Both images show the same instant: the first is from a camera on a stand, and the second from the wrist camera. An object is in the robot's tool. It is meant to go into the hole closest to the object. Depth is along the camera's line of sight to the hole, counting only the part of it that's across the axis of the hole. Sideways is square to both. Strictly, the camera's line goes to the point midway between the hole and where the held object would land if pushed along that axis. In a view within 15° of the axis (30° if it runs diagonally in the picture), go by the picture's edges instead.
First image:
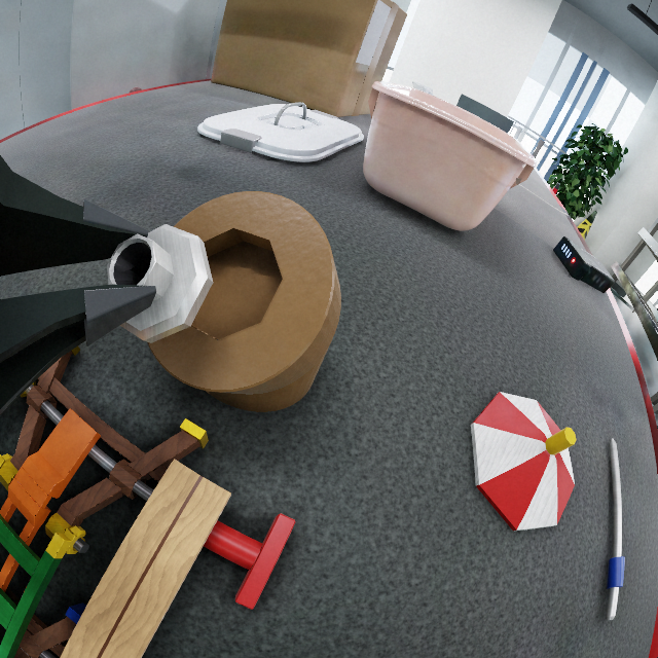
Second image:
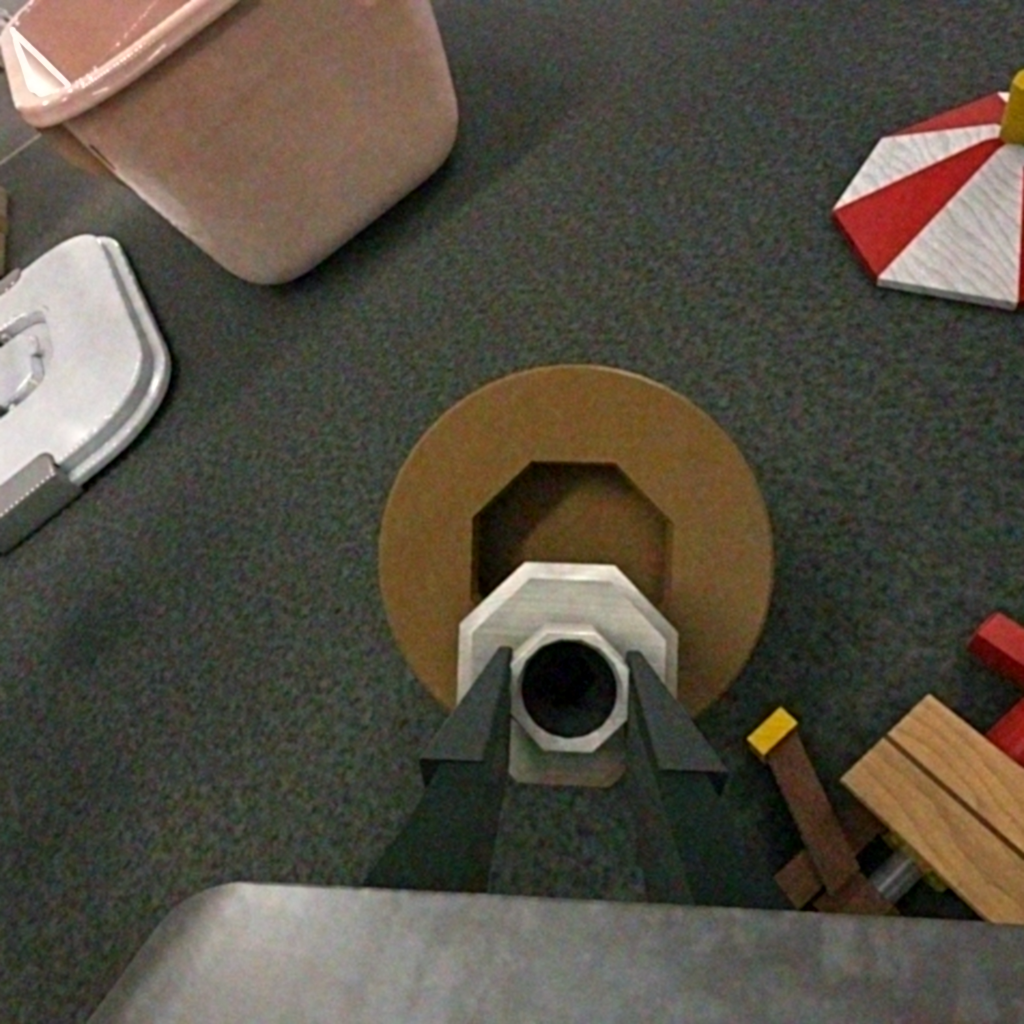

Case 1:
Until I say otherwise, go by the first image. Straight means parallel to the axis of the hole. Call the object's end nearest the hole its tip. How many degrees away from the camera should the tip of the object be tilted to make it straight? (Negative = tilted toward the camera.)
-4°
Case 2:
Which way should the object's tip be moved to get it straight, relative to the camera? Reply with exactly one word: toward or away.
toward
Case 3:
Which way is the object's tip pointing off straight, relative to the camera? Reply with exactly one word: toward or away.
away
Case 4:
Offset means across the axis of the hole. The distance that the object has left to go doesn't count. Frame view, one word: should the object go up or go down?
up
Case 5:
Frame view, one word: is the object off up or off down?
down
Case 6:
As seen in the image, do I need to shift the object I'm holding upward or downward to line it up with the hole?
upward
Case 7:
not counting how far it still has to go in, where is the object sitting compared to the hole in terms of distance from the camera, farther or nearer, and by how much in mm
farther, 13 mm
